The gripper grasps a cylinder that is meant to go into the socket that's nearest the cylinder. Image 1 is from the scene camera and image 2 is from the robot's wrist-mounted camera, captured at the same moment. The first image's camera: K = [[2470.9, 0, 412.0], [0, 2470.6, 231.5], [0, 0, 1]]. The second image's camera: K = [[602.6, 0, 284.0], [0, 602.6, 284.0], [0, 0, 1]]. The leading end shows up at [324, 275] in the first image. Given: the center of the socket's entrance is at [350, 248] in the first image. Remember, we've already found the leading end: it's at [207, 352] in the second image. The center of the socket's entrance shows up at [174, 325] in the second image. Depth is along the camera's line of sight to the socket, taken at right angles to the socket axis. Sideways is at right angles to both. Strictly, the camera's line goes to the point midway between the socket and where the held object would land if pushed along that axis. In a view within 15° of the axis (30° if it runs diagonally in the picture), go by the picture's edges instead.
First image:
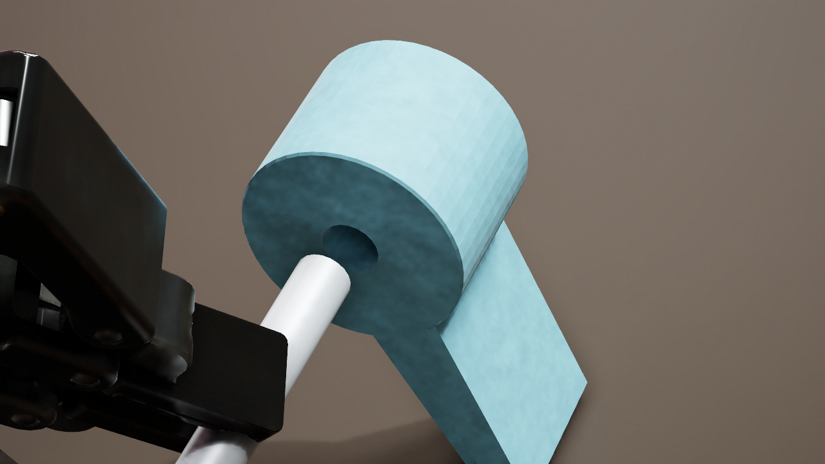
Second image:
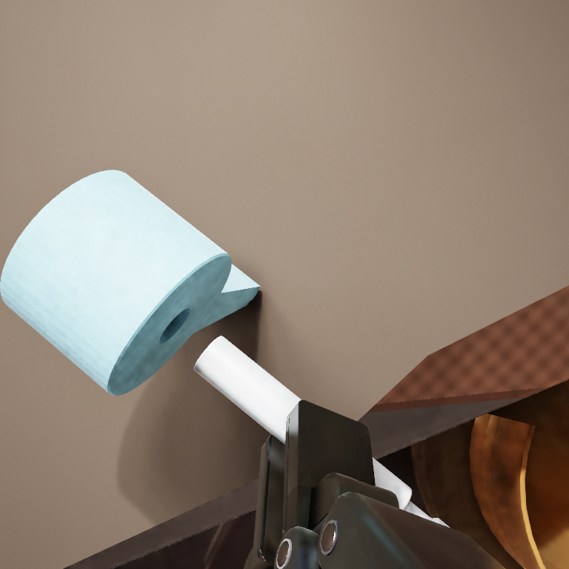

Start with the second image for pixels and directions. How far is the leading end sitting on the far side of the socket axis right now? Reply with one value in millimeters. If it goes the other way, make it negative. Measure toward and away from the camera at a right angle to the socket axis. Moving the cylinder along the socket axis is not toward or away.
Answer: -3
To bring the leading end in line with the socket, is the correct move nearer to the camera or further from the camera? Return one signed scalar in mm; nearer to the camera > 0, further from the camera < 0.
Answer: -3
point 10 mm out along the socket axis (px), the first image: [331, 278]
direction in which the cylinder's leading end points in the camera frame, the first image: [0.37, -0.65, 0.67]
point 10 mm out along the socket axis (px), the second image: [201, 347]
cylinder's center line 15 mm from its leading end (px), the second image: [249, 386]
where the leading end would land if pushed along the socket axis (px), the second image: [172, 323]
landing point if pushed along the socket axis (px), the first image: [348, 236]
